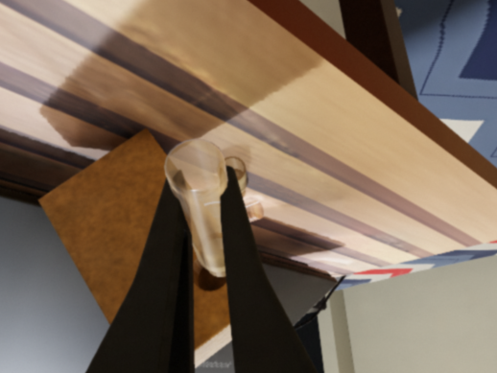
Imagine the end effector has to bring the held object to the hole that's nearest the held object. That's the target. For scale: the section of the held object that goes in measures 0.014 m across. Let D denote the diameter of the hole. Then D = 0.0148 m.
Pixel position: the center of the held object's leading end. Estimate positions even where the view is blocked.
(221, 262)
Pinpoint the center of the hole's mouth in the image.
(210, 271)
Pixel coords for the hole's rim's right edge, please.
(230, 270)
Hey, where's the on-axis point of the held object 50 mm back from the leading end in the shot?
(205, 198)
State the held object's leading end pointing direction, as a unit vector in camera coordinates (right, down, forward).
[0.05, 0.47, 0.88]
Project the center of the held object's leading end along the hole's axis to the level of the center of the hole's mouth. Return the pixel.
(225, 269)
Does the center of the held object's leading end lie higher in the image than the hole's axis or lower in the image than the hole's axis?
higher
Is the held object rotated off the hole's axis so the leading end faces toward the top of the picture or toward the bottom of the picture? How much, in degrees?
down, 5°
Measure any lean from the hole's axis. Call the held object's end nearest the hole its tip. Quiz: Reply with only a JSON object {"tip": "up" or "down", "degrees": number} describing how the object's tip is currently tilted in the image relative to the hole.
{"tip": "down", "degrees": 5}
